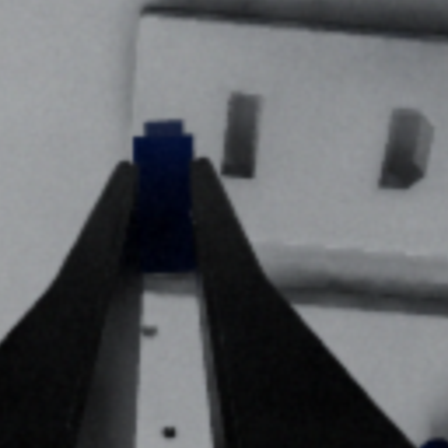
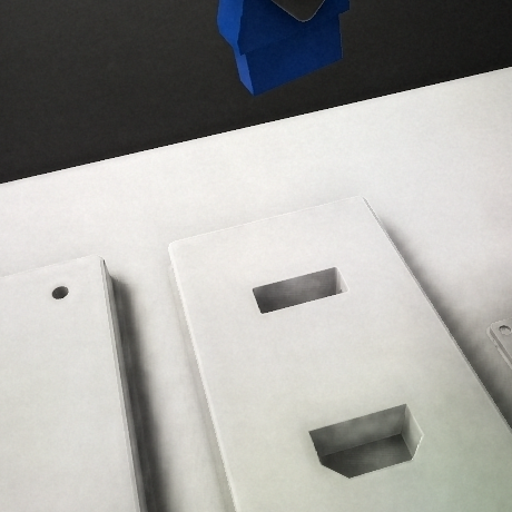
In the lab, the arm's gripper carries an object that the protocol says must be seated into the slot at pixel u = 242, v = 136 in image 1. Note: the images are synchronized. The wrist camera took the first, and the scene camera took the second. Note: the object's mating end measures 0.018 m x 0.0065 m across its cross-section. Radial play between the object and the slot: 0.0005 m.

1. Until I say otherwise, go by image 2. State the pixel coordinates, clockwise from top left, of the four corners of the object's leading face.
x=240, y=80, x=326, y=43, x=343, y=58, x=254, y=96
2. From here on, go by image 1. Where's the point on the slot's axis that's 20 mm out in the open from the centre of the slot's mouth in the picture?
x=248, y=163
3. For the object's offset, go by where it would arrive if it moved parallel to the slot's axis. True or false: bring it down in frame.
True
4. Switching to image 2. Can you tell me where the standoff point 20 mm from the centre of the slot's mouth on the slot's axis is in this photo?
x=297, y=221
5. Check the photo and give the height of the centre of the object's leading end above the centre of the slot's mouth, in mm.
42.4
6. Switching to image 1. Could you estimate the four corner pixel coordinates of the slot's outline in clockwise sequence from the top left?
x=230, y=91, x=264, y=94, x=253, y=179, x=220, y=176
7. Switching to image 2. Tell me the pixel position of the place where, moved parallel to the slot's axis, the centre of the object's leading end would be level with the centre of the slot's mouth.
x=296, y=235
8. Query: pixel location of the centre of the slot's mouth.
x=300, y=289
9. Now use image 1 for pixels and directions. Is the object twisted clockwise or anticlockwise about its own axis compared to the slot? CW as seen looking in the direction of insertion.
anticlockwise
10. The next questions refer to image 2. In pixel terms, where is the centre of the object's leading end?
x=291, y=69
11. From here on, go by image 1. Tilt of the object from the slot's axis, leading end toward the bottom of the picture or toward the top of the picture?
up
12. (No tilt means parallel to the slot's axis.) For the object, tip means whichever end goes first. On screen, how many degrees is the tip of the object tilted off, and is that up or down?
7°, up
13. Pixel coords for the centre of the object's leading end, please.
x=167, y=169
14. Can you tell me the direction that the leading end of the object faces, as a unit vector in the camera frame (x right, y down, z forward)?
[-0.01, -0.48, 0.87]
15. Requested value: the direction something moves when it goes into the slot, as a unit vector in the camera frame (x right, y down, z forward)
[0.01, -0.38, 0.93]
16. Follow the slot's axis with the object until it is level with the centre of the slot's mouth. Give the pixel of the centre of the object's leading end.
x=171, y=109
